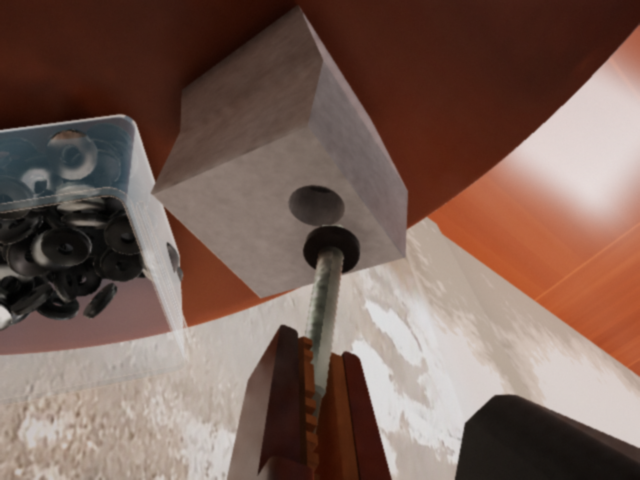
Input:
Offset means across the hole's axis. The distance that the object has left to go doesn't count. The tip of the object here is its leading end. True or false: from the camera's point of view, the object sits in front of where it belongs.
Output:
True
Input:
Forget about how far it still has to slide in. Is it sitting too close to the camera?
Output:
Yes
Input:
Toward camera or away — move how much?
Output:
2.1 mm away from the camera.
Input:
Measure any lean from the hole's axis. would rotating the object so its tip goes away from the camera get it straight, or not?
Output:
no
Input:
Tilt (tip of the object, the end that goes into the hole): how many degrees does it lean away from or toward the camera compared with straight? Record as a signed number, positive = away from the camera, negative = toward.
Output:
6°
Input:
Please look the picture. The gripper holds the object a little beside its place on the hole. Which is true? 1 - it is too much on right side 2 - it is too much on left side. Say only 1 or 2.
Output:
1
